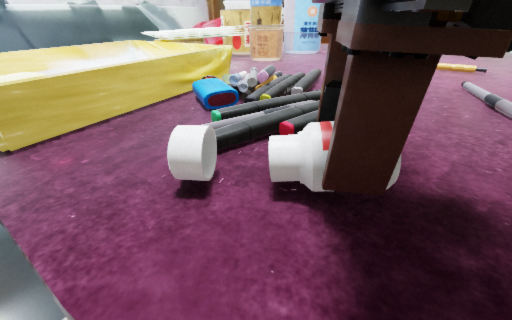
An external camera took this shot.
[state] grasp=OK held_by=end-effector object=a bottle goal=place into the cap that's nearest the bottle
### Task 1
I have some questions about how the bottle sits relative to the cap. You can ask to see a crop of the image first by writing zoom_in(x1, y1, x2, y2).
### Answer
zoom_in(170, 50, 380, 260)
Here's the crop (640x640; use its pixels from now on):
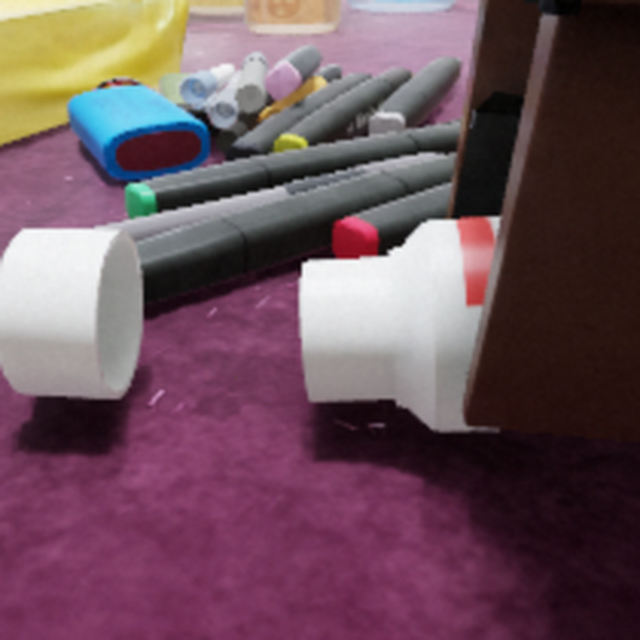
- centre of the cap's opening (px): [121, 315]
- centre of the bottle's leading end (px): [308, 331]
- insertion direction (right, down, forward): [-0.99, -0.04, 0.10]
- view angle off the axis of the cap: 74 degrees
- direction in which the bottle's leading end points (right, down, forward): [-0.99, 0.04, 0.15]
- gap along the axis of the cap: 33.9 mm
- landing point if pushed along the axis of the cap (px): [122, 323]
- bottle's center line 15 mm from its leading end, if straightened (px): [393, 335]
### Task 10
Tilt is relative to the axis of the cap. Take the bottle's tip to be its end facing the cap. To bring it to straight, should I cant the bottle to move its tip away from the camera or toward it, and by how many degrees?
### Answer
Tip toward the camera, 3°
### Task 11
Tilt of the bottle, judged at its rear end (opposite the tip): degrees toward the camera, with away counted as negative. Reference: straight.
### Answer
3°
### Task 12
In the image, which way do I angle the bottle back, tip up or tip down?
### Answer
Tip up
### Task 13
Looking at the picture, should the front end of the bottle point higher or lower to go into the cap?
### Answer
higher
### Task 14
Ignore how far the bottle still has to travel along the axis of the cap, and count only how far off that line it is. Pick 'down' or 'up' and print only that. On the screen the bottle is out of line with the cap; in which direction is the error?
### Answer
down
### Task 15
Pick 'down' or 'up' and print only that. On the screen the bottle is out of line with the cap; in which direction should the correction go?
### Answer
up
